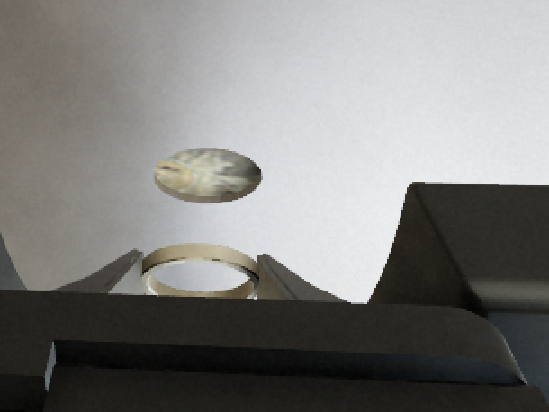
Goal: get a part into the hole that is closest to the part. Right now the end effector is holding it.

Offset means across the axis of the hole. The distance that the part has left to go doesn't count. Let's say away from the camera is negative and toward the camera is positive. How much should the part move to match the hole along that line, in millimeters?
+3.6 mm
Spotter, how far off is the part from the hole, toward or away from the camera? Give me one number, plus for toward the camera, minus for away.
-3.6 mm
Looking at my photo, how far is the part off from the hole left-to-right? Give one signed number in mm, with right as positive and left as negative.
-2.4 mm
